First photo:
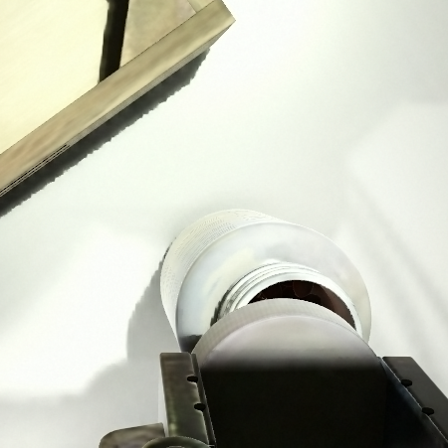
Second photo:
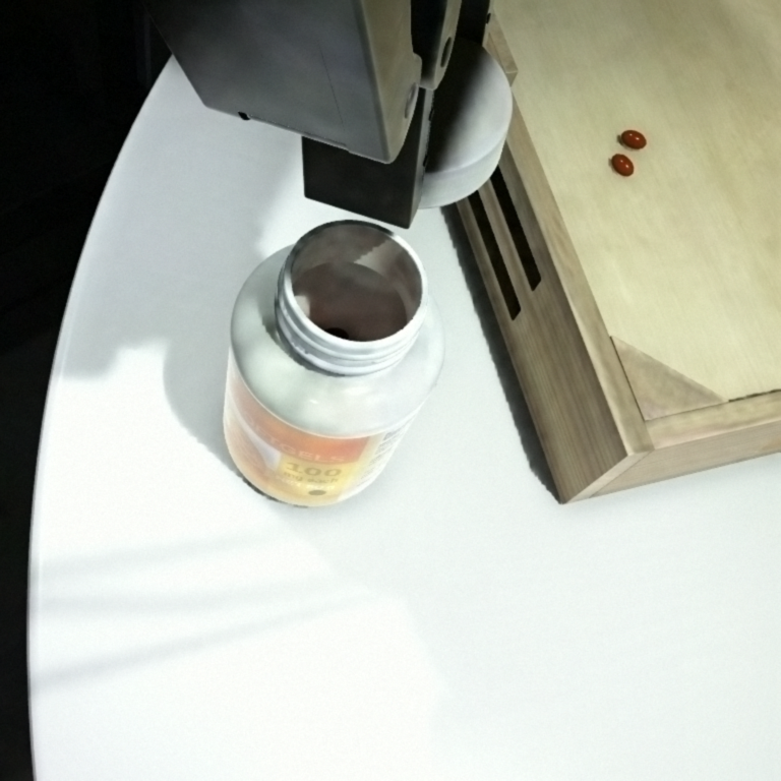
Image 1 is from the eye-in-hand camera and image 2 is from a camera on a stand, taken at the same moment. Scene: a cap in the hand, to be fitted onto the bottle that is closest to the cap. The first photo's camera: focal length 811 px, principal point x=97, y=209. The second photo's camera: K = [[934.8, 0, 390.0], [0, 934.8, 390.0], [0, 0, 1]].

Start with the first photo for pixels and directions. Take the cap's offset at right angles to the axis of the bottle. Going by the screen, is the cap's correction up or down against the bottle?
The correction is up on the screen.

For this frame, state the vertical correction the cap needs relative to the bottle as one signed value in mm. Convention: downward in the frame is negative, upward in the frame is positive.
+1.6 mm

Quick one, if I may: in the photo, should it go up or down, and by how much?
Up, 1.6 mm

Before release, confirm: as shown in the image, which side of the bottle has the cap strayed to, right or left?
Left

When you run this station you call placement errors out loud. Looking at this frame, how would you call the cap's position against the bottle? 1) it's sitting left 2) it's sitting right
1

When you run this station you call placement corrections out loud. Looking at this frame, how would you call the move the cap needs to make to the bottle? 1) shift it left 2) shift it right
2

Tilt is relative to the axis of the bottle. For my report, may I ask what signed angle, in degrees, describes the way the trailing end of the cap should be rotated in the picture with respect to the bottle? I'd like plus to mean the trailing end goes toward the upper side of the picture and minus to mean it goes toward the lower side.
+5°
